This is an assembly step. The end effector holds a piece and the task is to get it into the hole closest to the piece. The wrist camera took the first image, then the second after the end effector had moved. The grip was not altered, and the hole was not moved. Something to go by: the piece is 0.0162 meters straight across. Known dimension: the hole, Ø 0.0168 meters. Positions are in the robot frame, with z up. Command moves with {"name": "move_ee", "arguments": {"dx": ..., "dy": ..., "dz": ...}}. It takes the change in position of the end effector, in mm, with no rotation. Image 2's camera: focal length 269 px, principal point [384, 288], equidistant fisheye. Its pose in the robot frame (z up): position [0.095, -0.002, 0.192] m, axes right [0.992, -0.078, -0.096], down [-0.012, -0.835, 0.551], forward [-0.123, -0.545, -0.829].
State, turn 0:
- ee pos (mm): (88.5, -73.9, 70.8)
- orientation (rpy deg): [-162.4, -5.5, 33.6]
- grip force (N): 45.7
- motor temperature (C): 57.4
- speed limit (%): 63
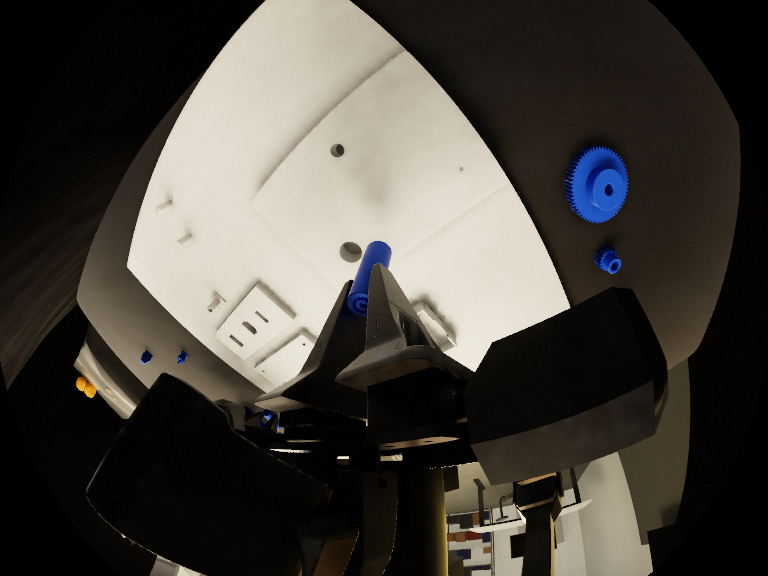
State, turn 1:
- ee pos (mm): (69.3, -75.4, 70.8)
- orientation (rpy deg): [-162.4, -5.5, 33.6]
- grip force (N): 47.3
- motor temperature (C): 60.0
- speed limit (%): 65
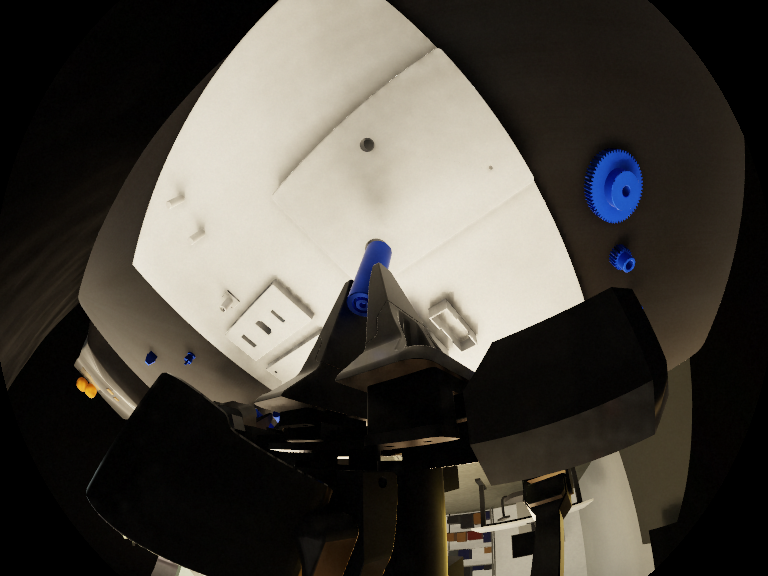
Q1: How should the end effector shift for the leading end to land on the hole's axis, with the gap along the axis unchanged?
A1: {"name": "move_ee", "arguments": {"dx": -5.0, "dy": -9.0, "dz": 0.0}}

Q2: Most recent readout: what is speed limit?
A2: 65%

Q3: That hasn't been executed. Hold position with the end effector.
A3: {"name": "move_ee", "arguments": {"dx": 0.0, "dy": 0.0, "dz": 0.0}}
